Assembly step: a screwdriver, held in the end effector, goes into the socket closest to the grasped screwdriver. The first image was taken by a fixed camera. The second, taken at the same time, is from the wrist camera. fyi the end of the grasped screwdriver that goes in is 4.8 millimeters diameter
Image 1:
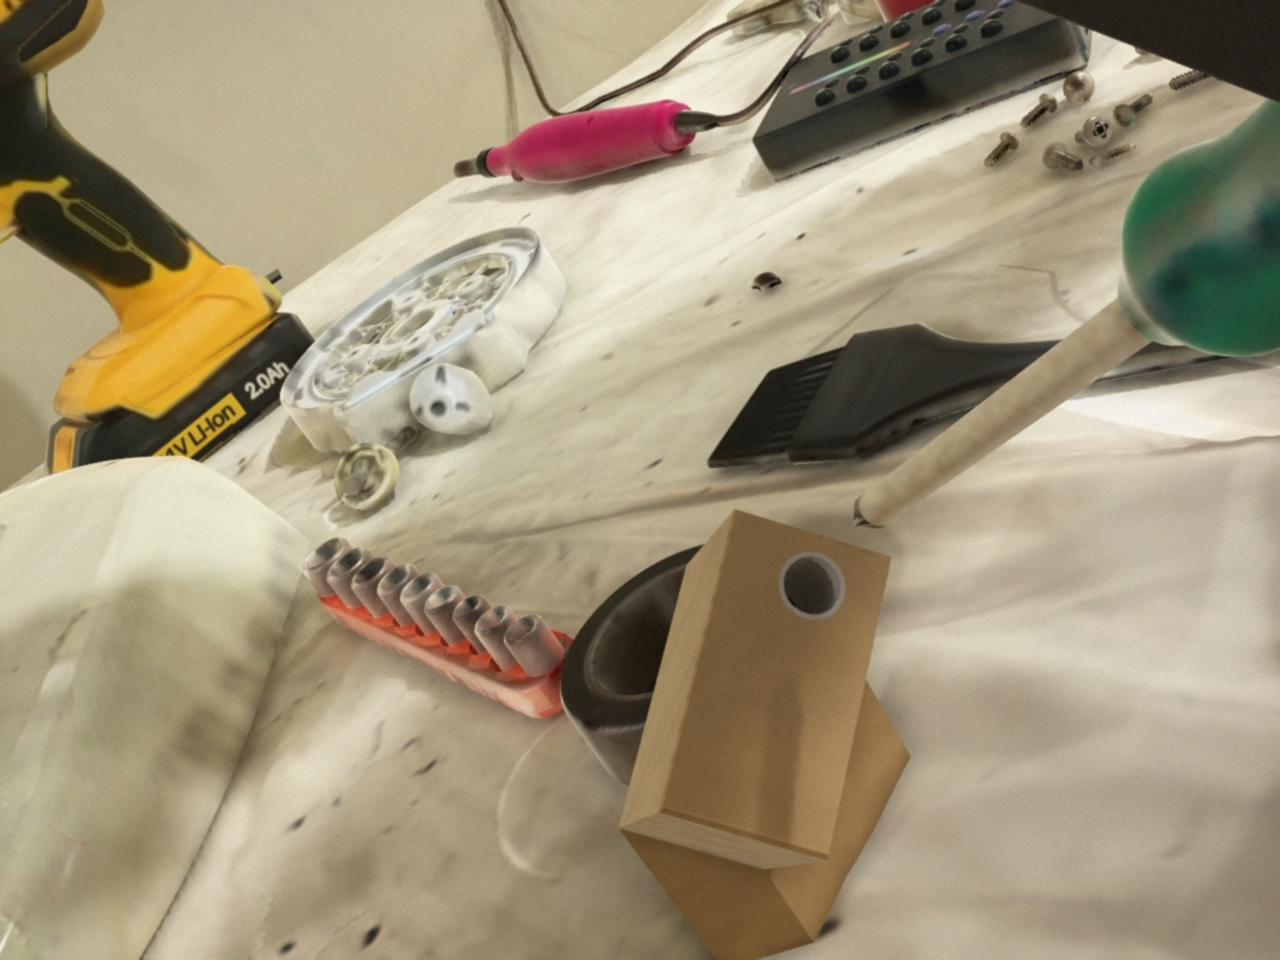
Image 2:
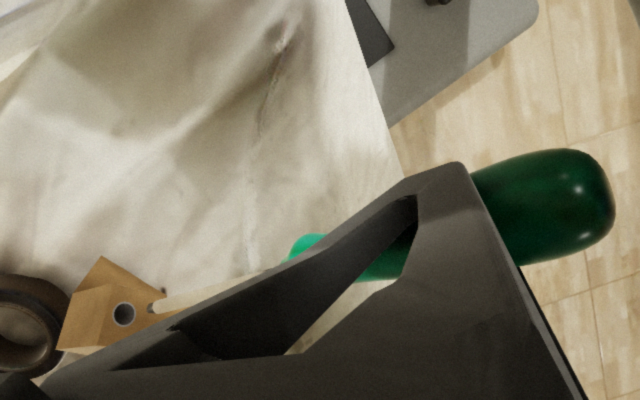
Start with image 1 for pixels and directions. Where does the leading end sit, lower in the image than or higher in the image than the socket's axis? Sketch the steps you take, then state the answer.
Leading end at (857, 521), socket at (812, 585)
Gap along the axis ≈ 22.7 mm
Pushed straight in, it lands at (809, 562)
Its miss has a component of 23.0 px up in the image
Scale that way ≈ 6.84 px/mm
Offset = 23.0 / 6.84 = 3.4 mm
=> higher
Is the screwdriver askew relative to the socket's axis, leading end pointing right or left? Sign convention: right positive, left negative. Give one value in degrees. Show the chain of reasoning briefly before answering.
Leading end at (857, 521)
50 mm back along its center line: (1040, 390)
If it were straight, that would be at (1016, 388)
The difference has a component of 24.0 px right
At about 9.8 px/mm, that's 24.0 / 9.8 = 2.4 mm
Its tail end leans asin(2.4 / 50) = 3° that way, so its leading end points left
=> -3
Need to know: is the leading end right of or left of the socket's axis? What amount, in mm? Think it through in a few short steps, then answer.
Leading end at (857, 521), socket at (812, 585)
Gap along the axis ≈ 22.7 mm
Pushed straight in, it lands at (809, 562)
Its miss has a component of 2.4 px left
Scale that way ≈ 6.78 px/mm
Offset = 2.4 / 6.78 = 0.4 mm
=> left, 0.4 mm
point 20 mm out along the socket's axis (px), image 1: (855, 552)
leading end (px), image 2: (147, 309)
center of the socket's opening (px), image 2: (124, 314)
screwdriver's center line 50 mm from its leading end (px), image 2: (238, 285)
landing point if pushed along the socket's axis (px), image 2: (116, 315)
